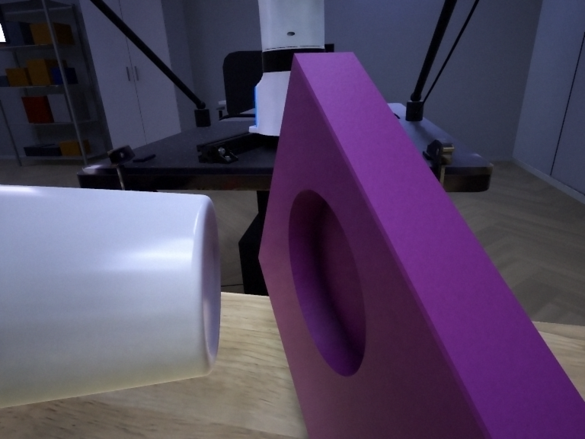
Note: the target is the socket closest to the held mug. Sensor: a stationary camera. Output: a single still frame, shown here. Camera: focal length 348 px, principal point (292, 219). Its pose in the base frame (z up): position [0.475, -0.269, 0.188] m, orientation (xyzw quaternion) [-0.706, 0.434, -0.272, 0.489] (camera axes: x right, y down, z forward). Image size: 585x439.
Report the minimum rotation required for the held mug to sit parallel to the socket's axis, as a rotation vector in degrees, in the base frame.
[-2, -2, 14]

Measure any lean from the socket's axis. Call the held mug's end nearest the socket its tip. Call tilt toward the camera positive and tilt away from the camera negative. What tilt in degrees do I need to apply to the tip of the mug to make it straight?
-10°

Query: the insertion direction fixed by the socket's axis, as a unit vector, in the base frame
[0.74, -0.67, 0.00]

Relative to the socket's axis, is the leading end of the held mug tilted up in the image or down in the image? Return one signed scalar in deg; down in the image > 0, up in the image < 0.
+10

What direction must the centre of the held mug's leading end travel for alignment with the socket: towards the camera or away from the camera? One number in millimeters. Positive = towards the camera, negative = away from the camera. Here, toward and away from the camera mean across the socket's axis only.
+12

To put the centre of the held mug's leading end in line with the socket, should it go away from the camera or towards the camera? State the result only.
Towards
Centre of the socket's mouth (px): (318, 280)
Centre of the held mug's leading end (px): (214, 281)
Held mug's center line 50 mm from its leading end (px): (81, 287)
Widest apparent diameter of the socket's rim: 191 px
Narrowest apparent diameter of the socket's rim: 64 px
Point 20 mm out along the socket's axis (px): (269, 291)
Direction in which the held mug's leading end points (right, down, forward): [0.99, -0.03, 0.10]
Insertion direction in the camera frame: [0.94, -0.16, 0.30]
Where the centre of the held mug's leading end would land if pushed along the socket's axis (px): (304, 262)
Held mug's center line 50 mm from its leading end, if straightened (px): (72, 311)
